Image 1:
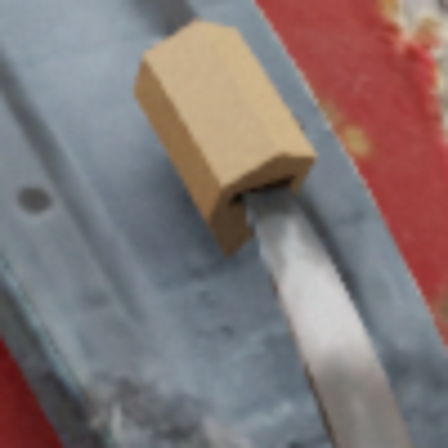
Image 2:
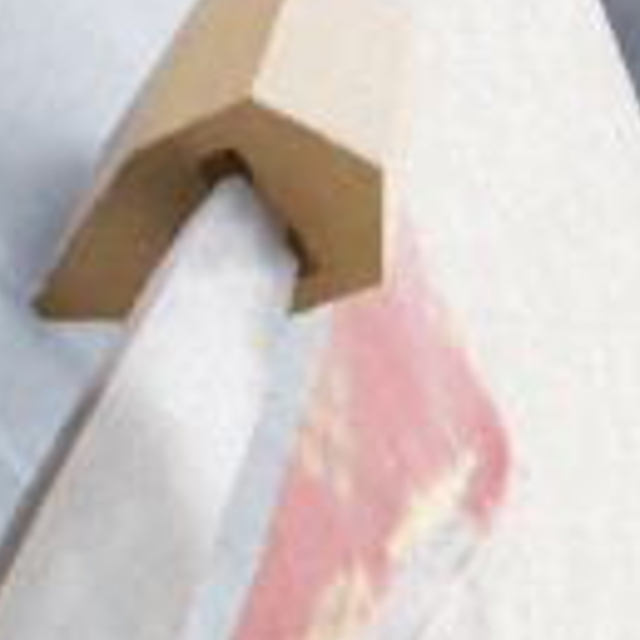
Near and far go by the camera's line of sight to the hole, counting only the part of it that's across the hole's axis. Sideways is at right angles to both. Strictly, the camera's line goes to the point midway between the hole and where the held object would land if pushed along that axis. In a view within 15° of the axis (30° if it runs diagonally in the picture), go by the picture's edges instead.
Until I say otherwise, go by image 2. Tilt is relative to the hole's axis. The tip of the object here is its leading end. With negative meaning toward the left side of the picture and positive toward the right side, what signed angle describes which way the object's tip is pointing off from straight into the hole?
+4°
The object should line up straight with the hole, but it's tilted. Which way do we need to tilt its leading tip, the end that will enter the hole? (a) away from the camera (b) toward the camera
b
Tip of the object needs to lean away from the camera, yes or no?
No
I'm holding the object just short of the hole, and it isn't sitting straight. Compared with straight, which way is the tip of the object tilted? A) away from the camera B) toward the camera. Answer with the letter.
A
